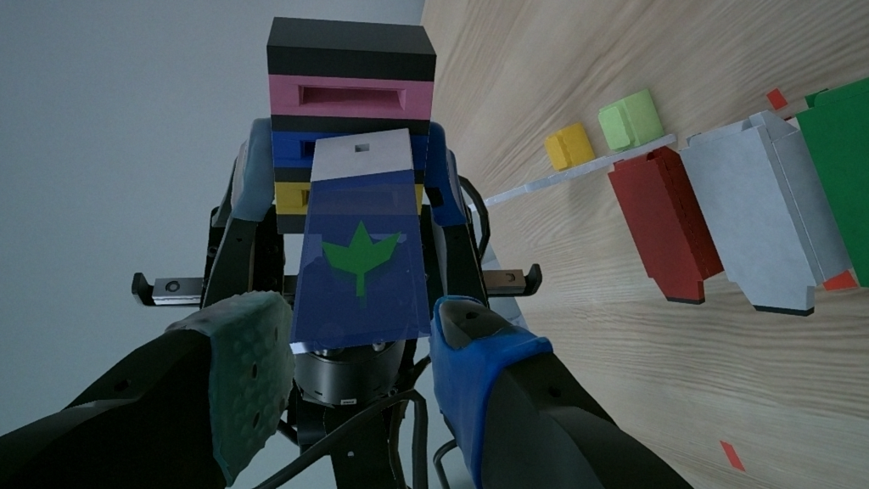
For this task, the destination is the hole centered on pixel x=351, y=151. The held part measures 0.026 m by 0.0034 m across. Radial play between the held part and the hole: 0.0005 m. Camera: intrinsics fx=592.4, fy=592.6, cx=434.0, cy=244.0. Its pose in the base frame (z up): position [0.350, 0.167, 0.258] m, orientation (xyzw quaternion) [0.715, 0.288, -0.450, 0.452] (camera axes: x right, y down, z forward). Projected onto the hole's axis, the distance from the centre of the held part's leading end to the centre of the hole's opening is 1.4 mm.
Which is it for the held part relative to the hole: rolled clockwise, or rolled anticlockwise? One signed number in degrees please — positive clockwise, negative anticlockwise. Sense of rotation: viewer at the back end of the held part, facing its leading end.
-11
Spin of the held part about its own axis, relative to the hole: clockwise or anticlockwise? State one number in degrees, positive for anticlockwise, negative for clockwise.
11
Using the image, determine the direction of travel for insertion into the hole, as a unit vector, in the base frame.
[-0.84, -0.48, -0.25]
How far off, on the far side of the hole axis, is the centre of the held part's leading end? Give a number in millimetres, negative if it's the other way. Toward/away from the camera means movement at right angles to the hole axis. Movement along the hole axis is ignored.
-4.3
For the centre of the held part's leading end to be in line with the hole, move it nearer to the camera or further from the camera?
further
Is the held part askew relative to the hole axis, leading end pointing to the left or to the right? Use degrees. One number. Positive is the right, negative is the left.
3
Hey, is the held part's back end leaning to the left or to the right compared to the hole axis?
left
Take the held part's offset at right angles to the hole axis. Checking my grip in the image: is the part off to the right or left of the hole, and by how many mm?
Right, 3.6 mm
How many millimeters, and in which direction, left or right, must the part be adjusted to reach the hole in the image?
3.6 mm, left
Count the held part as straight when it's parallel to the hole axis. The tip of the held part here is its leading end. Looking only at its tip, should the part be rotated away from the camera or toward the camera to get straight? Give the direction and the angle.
Away from the camera, 3°
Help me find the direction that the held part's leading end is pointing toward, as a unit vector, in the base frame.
[-0.84, -0.44, -0.31]
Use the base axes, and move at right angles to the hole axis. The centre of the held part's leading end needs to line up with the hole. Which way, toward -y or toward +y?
-y
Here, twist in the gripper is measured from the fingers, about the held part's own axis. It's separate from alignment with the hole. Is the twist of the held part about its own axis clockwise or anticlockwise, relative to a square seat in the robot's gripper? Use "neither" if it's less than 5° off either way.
anticlockwise
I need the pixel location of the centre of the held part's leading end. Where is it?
[363, 138]
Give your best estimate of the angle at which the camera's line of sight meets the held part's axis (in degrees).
28°
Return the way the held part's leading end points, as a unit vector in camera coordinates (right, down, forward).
[-0.09, -0.62, 0.78]
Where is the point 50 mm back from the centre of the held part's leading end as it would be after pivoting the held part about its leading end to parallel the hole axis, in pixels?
[374, 240]
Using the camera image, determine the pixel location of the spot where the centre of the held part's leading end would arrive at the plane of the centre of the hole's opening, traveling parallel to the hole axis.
[363, 136]
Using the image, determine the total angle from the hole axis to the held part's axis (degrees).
4°
